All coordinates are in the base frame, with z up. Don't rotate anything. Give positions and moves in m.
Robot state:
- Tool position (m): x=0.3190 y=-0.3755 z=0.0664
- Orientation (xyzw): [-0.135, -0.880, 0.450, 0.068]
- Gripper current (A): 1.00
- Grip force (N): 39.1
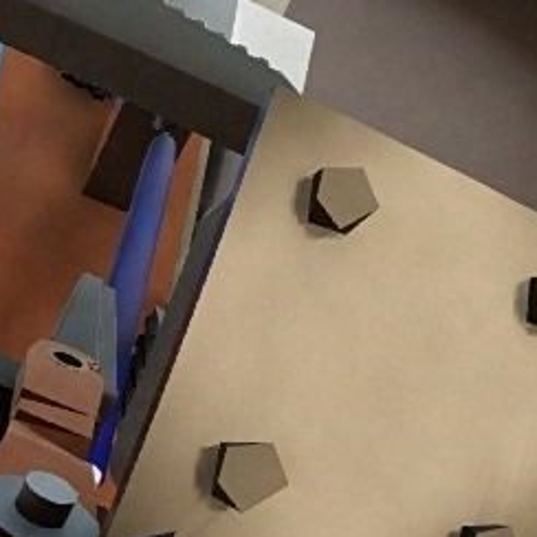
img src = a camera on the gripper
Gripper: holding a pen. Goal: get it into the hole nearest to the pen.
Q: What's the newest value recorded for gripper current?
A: 1.00 A
